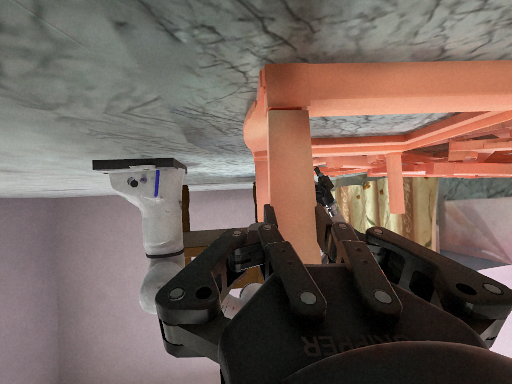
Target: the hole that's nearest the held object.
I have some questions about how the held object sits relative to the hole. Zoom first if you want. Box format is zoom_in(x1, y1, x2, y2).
zoom_in(160, 20, 400, 260)
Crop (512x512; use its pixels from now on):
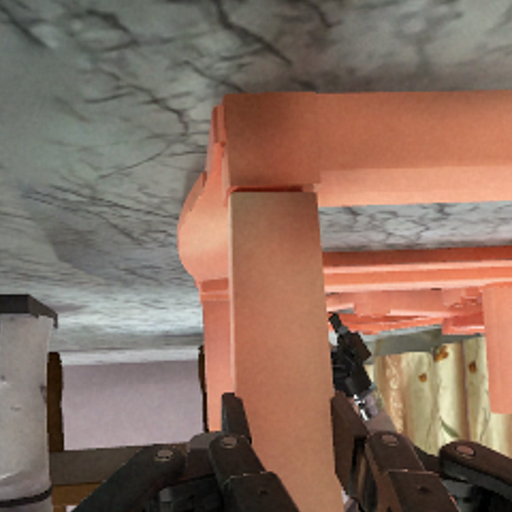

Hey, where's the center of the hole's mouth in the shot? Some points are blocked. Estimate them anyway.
(270, 196)

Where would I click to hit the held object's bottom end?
(270, 207)

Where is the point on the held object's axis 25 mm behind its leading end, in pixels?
(273, 259)

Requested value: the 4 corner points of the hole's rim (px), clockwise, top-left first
(232, 187), (317, 185), (304, 204), (227, 206)

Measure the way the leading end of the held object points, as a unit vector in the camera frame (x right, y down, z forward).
[-0.01, -0.97, 0.26]

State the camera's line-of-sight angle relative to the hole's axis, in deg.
68

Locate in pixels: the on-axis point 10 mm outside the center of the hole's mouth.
(271, 218)

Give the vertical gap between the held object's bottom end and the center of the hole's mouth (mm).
7.9

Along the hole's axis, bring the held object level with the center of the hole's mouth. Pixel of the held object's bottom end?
(269, 188)

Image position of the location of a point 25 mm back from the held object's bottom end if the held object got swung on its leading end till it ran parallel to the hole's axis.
(273, 265)

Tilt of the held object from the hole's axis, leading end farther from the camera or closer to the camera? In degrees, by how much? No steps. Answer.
14° farther

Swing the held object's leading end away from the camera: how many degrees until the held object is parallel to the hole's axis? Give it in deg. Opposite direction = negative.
-14

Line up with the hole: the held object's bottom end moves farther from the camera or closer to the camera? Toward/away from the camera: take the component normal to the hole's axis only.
farther

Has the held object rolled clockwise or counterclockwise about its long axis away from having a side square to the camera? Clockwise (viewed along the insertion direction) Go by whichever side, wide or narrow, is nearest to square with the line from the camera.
clockwise

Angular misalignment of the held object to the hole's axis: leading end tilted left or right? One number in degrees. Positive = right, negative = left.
0

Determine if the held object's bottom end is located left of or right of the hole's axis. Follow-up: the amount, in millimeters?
0.2 mm left

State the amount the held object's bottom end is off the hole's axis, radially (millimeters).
8.4
